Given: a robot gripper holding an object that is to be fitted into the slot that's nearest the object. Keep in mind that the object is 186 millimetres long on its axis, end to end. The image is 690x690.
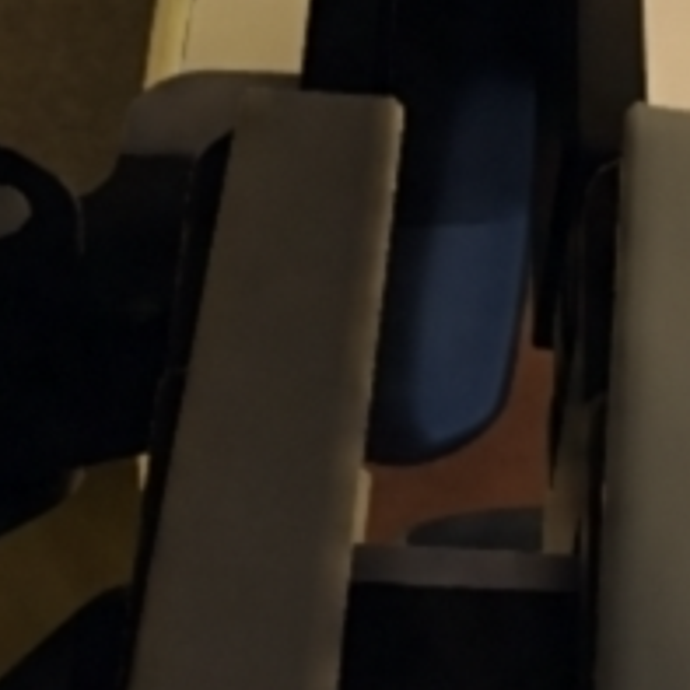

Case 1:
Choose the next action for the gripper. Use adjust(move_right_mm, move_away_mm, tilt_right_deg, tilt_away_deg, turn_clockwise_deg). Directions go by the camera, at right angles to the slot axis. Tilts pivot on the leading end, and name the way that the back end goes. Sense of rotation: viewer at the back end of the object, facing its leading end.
adjust(11.8, 6.9, 2, 5, 0)
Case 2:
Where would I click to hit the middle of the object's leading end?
(410, 458)
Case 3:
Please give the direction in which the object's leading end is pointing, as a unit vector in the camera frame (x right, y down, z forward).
[-0.17, 0.69, 0.70]
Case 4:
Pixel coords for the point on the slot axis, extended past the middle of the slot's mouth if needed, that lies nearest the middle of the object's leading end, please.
(528, 432)
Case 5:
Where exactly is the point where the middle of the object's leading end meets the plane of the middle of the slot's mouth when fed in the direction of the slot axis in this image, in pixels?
(391, 561)
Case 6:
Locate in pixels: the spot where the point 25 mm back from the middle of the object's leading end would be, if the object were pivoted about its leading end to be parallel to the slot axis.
(440, 295)
